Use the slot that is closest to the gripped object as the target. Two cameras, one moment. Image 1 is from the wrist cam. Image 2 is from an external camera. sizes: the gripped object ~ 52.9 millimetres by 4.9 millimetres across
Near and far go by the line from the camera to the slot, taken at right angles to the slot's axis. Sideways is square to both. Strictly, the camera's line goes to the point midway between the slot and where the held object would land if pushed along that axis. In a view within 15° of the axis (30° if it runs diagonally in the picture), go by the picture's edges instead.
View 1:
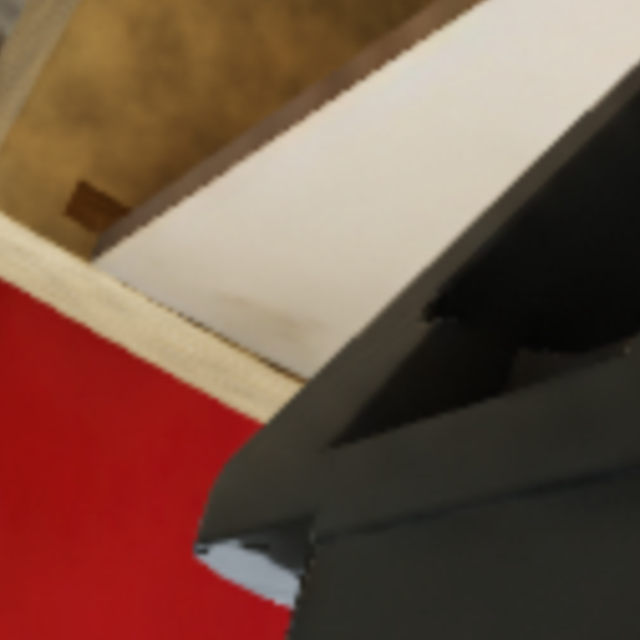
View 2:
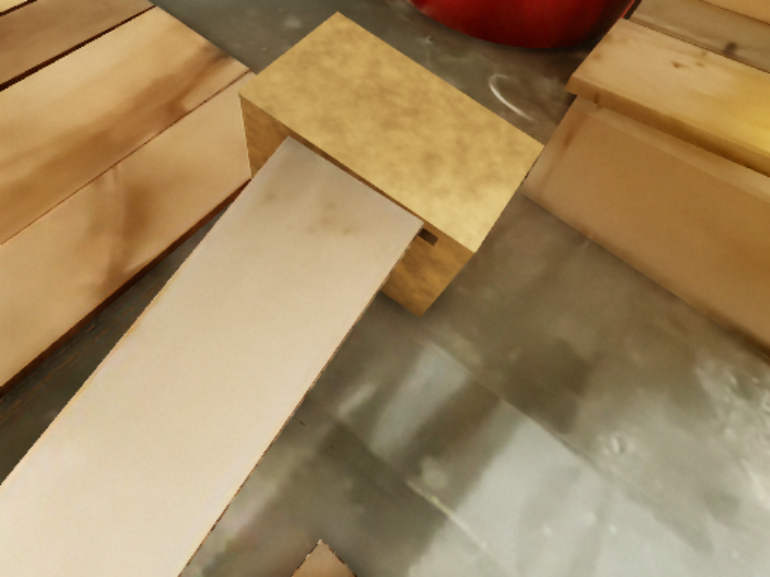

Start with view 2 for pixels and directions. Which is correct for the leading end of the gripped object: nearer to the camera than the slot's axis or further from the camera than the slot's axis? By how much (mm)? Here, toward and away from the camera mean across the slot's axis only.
Nearer, 3 mm
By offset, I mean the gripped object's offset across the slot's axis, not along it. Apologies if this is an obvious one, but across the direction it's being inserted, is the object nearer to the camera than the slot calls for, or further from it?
nearer
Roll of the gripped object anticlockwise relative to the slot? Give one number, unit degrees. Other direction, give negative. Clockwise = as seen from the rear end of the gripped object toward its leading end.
+1.7
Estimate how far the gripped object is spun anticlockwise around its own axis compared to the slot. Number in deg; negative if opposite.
+1.7
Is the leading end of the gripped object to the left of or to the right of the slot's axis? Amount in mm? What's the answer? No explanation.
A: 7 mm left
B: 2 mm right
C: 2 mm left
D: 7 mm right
A
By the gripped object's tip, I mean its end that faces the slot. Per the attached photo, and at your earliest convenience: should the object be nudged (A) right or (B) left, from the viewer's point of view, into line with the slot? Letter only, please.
A
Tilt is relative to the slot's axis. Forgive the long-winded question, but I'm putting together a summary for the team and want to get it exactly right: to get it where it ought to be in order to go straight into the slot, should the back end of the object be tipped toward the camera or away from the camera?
Toward
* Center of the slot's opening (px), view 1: (231, 290)
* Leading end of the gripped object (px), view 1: (253, 335)
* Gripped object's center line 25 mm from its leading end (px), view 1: (321, 300)
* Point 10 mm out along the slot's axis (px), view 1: (253, 287)
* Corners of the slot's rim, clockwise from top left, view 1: (80, 178), (394, 360), (378, 394), (61, 214)
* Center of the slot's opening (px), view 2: (369, 197)
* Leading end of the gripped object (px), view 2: (356, 180)
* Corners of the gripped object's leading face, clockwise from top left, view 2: (288, 134), (426, 220), (424, 226), (290, 143)
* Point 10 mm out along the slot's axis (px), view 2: (352, 216)
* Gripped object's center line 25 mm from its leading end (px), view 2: (311, 240)
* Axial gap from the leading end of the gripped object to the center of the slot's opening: 0 mm
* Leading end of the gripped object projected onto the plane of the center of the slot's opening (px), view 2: (357, 179)
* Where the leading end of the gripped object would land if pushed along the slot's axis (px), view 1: (252, 335)
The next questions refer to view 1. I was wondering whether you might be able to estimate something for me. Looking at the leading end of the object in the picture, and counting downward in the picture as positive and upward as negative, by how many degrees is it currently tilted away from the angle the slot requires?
+9.7°
